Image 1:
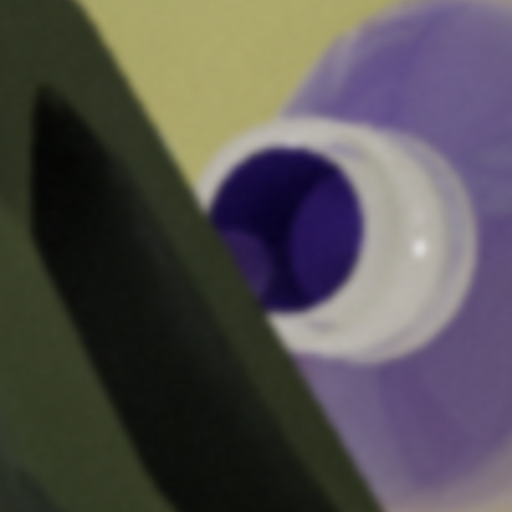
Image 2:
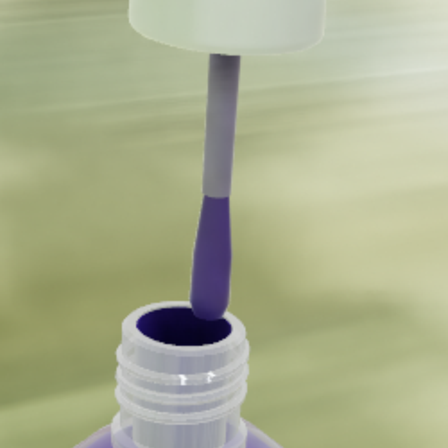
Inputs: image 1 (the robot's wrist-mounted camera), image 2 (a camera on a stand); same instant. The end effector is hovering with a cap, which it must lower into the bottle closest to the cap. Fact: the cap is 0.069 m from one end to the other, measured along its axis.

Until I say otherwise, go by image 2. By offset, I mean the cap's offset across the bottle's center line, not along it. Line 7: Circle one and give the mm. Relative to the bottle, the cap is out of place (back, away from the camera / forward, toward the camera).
Back, away from the camera, 1.7 mm
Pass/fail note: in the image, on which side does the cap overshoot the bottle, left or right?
Right
